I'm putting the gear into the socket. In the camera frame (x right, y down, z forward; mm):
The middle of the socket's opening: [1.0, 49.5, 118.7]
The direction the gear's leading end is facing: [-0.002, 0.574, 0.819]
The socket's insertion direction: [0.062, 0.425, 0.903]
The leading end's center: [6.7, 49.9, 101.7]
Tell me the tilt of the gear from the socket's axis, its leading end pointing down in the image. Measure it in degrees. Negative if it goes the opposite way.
10

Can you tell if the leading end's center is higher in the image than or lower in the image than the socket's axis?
Lower

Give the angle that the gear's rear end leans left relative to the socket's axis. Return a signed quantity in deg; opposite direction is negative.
-4

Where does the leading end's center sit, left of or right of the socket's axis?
Right
